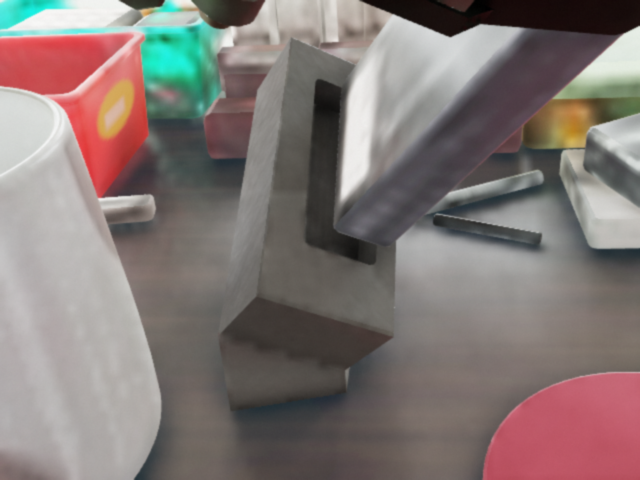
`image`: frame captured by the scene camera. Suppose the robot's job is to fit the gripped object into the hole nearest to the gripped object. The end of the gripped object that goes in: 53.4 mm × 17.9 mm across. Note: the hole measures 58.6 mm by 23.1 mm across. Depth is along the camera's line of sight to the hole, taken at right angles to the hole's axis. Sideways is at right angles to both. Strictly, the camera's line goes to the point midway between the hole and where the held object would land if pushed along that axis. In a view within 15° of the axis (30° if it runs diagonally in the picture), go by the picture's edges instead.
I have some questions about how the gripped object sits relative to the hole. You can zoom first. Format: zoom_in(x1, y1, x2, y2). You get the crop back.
zoom_in(190, 0, 560, 370)
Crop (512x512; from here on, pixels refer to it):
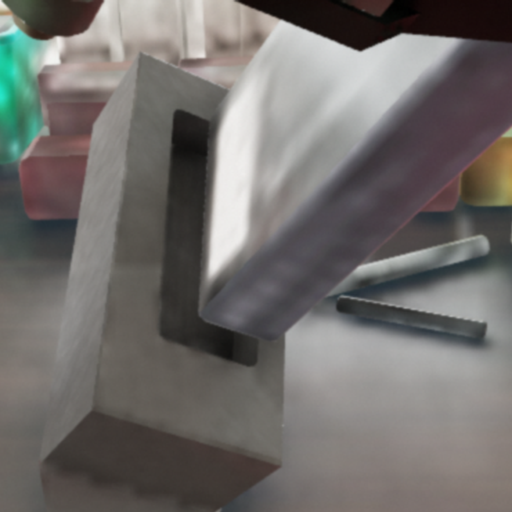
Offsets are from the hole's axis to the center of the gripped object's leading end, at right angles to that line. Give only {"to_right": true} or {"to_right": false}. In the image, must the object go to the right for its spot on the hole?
{"to_right": false}
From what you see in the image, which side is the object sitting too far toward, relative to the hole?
The right
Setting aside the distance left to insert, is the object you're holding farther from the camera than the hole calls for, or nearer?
Farther
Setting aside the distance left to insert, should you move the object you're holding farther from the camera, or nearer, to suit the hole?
Nearer
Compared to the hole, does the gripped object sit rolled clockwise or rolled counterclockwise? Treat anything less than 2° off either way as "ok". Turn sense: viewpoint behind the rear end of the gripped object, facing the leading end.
ok
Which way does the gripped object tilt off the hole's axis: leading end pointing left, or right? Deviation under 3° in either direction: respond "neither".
neither
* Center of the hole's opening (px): [213, 230]
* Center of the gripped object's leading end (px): [237, 227]
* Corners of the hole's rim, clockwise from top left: [174, 106], [266, 144], [257, 369], [150, 334]
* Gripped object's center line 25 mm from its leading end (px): [300, 156]
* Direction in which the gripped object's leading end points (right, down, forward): [-0.43, 0.46, 0.78]
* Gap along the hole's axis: 2.1 mm
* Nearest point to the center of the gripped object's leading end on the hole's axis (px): [218, 225]
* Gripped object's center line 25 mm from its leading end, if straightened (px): [302, 157]
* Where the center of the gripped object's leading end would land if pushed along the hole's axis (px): [232, 232]
